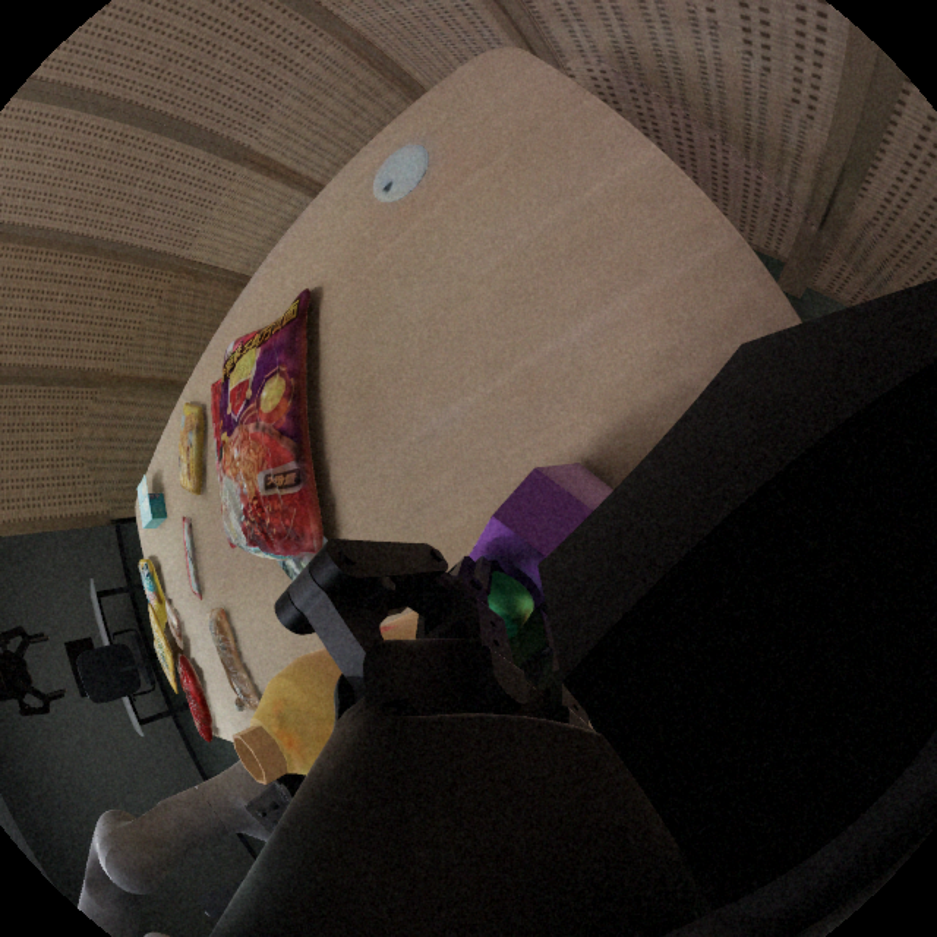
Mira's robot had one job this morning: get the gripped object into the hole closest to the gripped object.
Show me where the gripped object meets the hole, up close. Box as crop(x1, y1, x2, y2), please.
crop(430, 510, 580, 660)
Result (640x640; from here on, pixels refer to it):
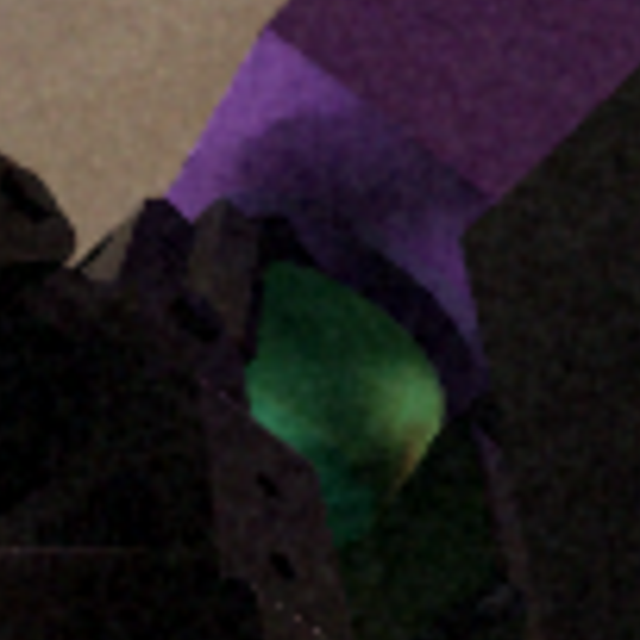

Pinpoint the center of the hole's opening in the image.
(342, 325)

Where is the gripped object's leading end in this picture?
(320, 352)

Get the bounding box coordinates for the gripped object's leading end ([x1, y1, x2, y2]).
[199, 255, 447, 442]

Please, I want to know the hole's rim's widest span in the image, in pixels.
298 px

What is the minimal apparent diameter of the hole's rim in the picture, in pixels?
153 px

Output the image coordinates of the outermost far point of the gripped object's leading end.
(281, 404)

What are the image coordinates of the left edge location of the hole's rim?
(222, 237)

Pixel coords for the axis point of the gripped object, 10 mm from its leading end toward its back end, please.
(277, 418)

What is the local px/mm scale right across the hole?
8.7

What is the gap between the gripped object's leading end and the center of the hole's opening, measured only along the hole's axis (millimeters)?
4.8 mm

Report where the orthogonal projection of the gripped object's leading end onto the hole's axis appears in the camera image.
(320, 354)

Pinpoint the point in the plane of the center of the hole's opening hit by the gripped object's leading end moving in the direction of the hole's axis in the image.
(342, 324)

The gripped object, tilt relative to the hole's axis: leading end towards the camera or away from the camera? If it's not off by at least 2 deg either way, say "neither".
neither
